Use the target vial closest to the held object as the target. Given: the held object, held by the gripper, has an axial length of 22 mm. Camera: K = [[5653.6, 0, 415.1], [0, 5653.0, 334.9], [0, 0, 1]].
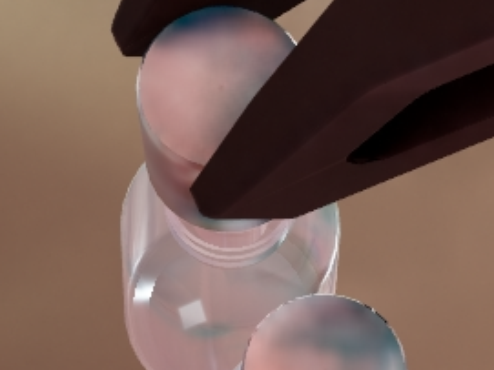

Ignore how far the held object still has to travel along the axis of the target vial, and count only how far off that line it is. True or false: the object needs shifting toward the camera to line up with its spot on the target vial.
False
